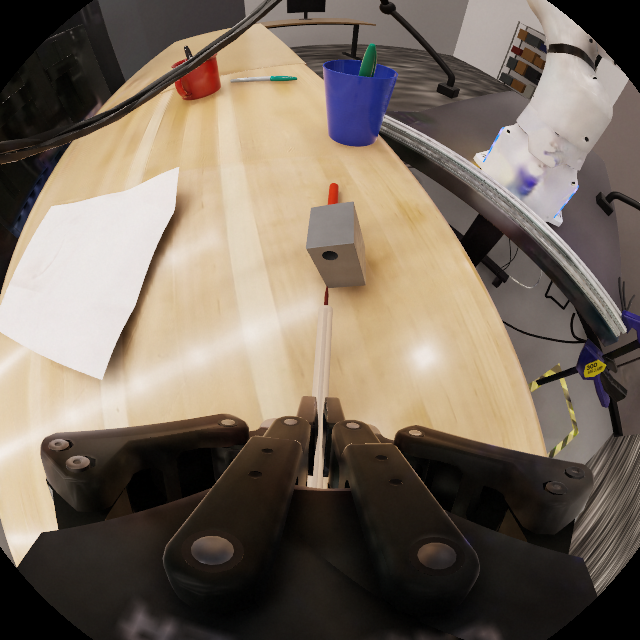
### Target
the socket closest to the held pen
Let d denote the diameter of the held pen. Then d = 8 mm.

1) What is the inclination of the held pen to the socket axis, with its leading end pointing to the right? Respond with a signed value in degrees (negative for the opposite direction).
0
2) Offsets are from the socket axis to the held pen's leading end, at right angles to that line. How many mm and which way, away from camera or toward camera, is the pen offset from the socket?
7 mm away from the camera.
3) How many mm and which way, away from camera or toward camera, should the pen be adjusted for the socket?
7 mm toward the camera.
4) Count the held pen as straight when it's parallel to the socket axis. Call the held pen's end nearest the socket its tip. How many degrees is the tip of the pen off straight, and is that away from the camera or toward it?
8°, away from the camera
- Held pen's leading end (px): (327, 286)
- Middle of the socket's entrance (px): (330, 255)
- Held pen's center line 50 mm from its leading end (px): (322, 366)
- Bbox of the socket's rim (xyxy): [322, 250, 337, 260]
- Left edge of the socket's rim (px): (322, 255)
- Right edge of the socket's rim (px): (338, 256)
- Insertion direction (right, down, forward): [0.07, -0.92, 0.38]
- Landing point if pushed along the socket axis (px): (328, 261)
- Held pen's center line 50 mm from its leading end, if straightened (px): (321, 369)
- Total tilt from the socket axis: 8°
